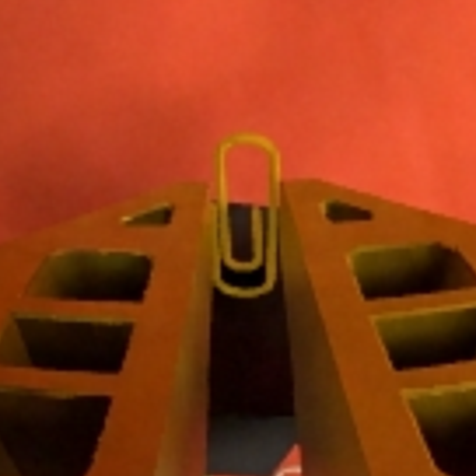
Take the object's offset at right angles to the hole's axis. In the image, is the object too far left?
No

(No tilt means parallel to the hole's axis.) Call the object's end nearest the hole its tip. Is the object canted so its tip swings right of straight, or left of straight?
Right

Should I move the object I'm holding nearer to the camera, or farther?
I should move it farther.
